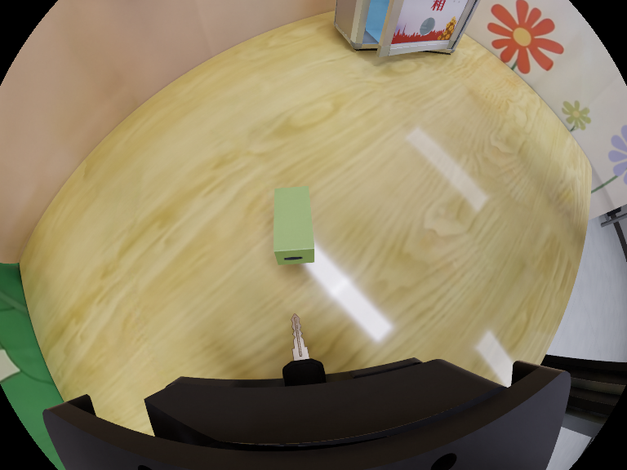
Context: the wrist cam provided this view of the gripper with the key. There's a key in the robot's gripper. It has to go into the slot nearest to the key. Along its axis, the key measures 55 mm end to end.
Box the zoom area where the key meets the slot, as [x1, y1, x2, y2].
[230, 220, 390, 380]
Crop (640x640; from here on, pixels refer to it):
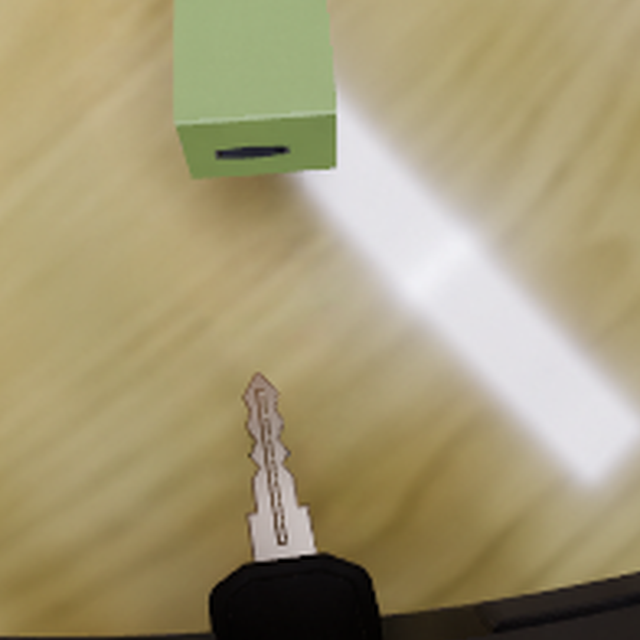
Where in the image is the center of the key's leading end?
(257, 373)
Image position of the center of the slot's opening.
(251, 152)
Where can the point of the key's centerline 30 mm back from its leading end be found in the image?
(292, 599)
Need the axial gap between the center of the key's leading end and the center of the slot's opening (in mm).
29.5 mm
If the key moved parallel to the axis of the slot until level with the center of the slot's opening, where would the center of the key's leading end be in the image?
(247, 172)
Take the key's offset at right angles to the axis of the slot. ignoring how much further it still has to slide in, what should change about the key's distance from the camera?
make it closer
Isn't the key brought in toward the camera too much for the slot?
No
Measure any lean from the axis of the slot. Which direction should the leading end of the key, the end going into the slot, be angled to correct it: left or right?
right
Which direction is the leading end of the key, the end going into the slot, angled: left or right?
left
